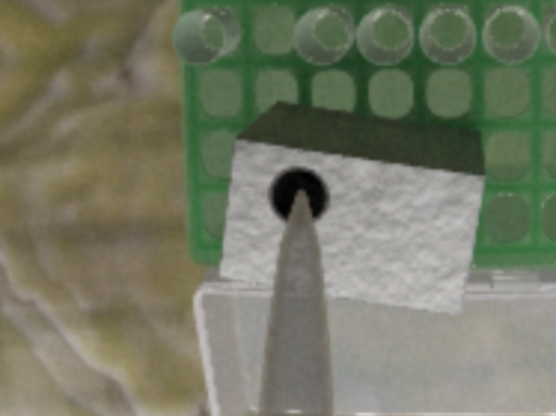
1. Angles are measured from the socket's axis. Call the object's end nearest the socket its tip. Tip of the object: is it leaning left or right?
Left.
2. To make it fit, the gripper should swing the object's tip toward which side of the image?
Right
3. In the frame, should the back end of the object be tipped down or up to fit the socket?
up
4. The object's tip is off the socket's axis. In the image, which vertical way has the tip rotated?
Up
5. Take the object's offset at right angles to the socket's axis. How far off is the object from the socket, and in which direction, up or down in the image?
1.5 mm up
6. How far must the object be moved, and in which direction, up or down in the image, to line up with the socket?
1.5 mm down
